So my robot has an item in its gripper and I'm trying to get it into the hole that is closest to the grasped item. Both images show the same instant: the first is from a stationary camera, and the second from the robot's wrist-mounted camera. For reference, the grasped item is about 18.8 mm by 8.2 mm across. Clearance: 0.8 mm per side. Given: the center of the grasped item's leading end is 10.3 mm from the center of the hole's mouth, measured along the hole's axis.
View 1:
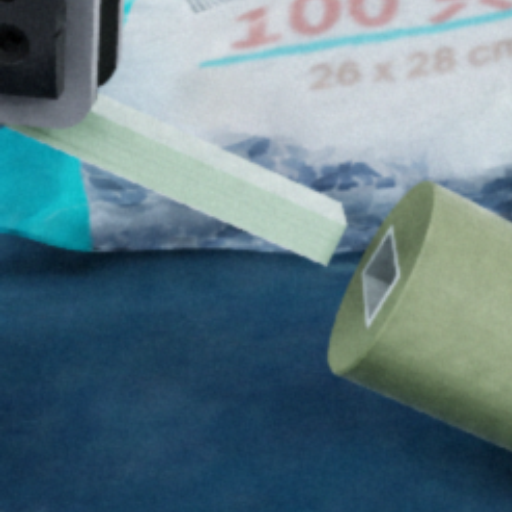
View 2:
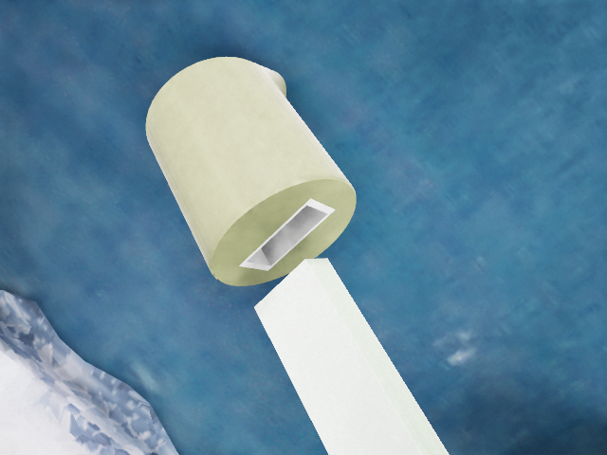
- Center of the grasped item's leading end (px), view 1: x=334, y=233
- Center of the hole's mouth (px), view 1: x=380, y=274
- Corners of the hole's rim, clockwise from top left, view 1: x=390, y=231, x=396, y=275, x=368, y=320, x=364, y=273
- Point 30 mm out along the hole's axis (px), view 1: x=228, y=202
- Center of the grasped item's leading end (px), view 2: x=290, y=283
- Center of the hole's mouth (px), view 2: x=287, y=237
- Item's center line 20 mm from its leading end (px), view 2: x=334, y=361
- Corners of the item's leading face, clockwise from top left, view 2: x=254, y=307, x=305, y=258, x=327, y=258, x=277, y=303
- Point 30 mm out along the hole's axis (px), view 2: x=354, y=346
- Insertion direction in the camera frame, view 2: [-0.48, -0.74, 0.46]
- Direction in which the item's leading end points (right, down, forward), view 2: [-0.48, -0.78, 0.41]
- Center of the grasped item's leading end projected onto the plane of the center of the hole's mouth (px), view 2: x=270, y=248
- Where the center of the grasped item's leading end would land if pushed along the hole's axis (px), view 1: x=383, y=257
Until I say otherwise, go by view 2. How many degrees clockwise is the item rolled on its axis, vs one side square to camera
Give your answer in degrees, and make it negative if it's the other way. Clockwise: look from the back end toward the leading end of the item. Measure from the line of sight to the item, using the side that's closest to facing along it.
-35.7
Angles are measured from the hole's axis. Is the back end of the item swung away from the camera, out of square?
Yes
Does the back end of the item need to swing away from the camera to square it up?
No
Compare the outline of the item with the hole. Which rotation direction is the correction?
Clockwise
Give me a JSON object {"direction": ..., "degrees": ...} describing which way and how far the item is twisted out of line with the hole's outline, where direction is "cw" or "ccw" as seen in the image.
{"direction": "ccw", "degrees": 9.1}
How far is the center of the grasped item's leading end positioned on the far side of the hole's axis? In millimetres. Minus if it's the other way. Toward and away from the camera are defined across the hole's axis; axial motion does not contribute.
0.4
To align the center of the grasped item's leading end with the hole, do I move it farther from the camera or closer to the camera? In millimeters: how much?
0.4 mm closer
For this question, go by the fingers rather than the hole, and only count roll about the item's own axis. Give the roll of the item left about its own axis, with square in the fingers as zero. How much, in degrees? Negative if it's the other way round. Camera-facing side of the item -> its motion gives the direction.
9.5
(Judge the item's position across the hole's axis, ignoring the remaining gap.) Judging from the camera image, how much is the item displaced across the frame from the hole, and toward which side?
4.9 mm toward the left
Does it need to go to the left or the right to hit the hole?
right
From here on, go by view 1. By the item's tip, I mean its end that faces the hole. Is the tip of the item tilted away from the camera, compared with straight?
No
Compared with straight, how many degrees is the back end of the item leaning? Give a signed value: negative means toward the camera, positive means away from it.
+3.0°
